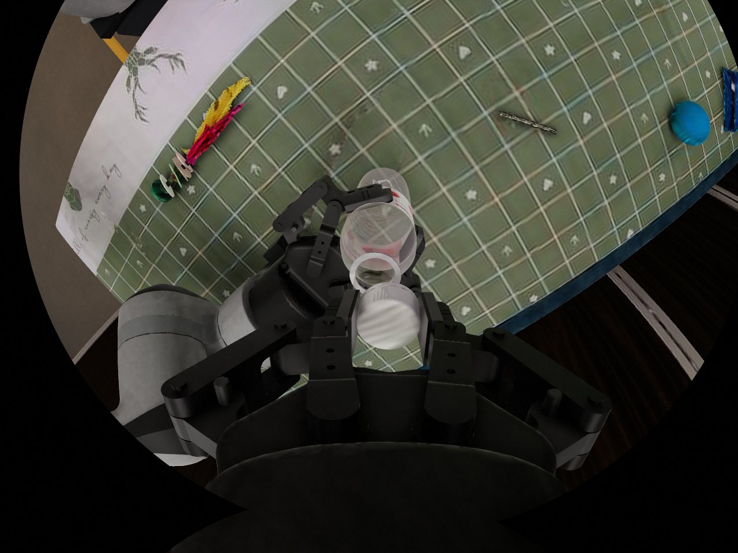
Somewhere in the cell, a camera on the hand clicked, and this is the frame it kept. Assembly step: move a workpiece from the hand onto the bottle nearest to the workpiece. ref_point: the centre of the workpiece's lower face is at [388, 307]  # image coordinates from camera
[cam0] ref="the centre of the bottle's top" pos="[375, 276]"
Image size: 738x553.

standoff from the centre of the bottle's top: 42.5 mm
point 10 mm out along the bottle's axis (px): [374, 284]
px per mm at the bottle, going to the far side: 1.3
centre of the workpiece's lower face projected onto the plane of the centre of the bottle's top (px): [389, 268]
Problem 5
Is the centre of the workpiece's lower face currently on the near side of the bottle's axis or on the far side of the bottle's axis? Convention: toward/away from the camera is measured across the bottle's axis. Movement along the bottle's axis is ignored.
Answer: near side
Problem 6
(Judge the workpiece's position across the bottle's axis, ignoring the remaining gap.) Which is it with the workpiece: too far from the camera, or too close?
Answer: Too close to the camera, 6.3 mm.
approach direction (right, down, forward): [0.06, -0.51, 0.86]
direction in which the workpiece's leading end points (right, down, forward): [0.07, -0.49, 0.87]
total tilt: 1.1°
